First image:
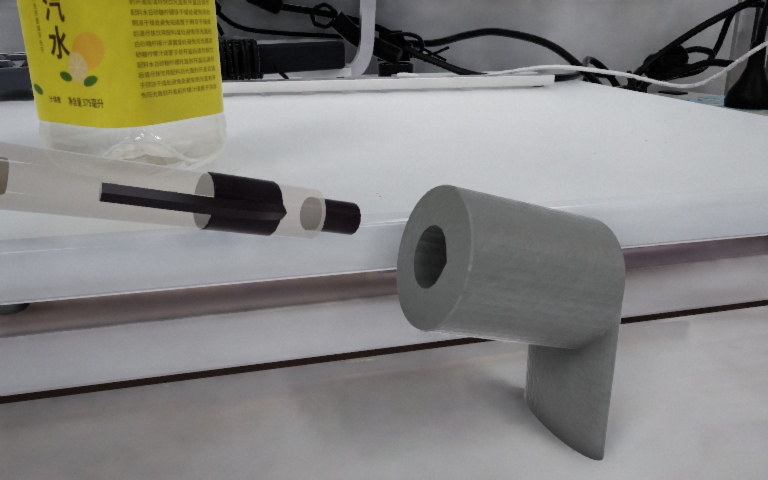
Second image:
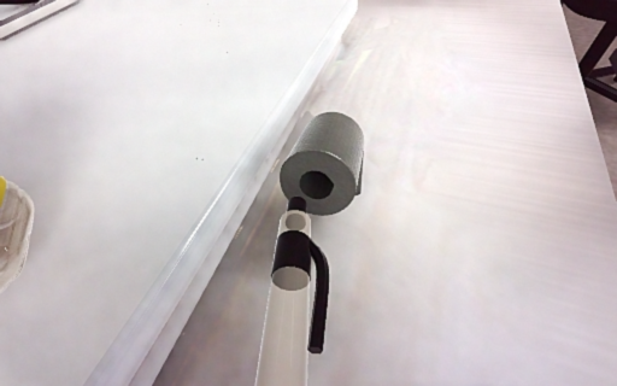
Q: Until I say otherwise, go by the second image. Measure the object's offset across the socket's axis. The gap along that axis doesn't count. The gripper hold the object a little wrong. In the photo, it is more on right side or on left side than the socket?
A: Left side
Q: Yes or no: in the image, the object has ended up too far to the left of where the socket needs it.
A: Yes
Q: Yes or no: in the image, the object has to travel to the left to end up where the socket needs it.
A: No
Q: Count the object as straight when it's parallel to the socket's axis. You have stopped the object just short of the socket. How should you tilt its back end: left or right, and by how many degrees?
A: Left, 11.3°
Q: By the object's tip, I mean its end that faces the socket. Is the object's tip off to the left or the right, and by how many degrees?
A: The left, 11.3°
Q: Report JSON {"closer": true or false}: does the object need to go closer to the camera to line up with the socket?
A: {"closer": false}
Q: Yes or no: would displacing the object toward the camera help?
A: No
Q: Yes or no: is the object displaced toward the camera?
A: Yes
